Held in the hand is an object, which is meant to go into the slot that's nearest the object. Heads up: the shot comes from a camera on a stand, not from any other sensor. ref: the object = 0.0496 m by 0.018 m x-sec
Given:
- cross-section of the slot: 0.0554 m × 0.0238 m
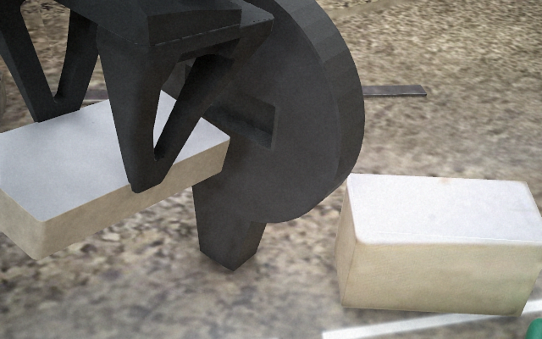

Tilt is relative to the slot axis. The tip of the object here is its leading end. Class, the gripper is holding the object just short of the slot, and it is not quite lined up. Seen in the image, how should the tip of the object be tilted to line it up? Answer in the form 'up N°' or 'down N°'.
up 6°
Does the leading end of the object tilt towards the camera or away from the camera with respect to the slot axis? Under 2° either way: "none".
Away
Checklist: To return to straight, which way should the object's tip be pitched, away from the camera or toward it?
The tip should be pitched 5° toward the camera.
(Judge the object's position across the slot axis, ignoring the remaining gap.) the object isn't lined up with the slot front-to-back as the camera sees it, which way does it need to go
forward, toward the camera
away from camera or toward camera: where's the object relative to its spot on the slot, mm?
away from camera, 1.6 mm
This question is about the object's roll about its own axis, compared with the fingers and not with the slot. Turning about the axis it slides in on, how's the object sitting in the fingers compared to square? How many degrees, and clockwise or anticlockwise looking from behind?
5 degrees clockwise
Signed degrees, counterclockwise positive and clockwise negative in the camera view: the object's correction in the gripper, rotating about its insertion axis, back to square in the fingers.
5°
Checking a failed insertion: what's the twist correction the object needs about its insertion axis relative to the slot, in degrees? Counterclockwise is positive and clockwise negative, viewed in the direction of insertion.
7°
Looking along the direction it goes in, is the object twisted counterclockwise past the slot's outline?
No.
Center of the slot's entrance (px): (227,106)
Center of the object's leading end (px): (188,127)
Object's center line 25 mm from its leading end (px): (149,142)
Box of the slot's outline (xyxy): [183, 64, 275, 149]
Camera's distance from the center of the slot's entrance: 34.7 cm
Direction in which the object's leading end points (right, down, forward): [0.59, -0.31, 0.74]
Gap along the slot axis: 26.1 mm
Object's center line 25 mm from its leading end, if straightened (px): (149,149)
